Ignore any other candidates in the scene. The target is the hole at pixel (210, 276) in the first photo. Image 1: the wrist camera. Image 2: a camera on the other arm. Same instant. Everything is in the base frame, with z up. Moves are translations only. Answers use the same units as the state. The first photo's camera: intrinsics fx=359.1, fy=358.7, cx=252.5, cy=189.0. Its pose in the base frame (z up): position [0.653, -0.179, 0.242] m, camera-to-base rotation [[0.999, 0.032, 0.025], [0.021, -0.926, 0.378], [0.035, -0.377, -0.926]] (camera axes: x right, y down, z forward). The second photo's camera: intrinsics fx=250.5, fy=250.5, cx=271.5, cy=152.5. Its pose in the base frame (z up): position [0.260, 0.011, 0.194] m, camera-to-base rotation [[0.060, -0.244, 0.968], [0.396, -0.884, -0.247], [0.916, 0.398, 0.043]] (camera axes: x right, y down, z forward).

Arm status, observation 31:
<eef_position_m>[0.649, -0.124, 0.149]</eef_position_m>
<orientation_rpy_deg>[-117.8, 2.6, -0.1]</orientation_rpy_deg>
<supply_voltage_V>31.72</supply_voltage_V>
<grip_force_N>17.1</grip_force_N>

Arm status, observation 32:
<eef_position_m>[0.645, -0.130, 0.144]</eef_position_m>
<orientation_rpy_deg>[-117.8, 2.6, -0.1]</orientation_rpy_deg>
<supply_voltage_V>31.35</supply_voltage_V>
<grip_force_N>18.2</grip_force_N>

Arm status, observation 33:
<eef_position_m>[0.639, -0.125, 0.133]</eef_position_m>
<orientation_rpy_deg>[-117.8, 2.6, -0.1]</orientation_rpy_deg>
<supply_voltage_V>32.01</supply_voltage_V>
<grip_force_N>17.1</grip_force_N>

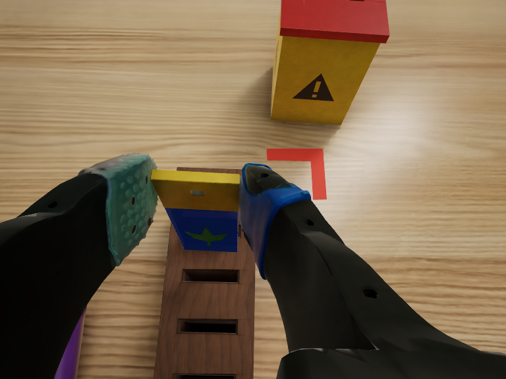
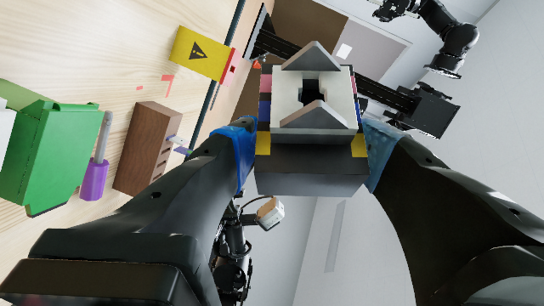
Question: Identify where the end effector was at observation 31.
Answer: [0.649, -0.124, 0.149]

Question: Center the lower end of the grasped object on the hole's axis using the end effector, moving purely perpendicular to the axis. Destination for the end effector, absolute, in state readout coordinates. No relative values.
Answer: [0.638, -0.136, 0.133]
